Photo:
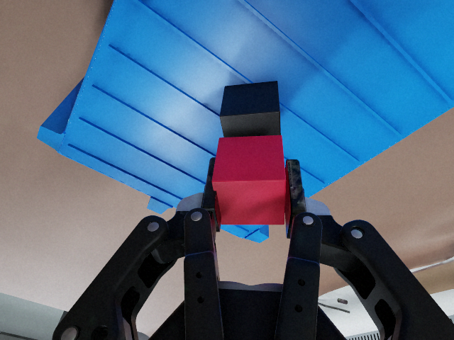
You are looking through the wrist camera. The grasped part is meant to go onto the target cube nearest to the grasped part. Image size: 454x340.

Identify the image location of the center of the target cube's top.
(252,137)

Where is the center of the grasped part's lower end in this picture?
(251,159)

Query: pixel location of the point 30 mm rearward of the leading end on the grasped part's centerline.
(250,197)

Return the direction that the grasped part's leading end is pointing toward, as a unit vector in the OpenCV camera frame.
[0.08, -0.69, 0.72]

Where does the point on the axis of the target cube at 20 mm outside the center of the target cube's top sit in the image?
(251,159)

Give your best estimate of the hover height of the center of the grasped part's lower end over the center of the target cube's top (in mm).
13.5 mm

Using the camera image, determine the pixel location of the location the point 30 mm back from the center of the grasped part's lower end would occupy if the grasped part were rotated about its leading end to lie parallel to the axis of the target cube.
(250,198)

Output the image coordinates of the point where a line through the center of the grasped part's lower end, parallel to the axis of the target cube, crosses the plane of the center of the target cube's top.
(252,144)

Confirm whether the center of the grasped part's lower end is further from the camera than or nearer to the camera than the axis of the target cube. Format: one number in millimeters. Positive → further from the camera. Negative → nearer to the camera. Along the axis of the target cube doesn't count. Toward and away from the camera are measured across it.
6.0

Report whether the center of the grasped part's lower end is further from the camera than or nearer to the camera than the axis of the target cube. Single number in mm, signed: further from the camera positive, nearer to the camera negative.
6.0

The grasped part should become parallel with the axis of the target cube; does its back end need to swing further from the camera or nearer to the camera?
further

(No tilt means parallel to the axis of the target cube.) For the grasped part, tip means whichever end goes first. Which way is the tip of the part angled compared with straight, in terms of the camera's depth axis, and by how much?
Away from the camera, 2.1°

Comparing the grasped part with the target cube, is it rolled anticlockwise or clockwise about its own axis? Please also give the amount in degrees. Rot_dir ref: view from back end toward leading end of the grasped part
clockwise, 2.3°
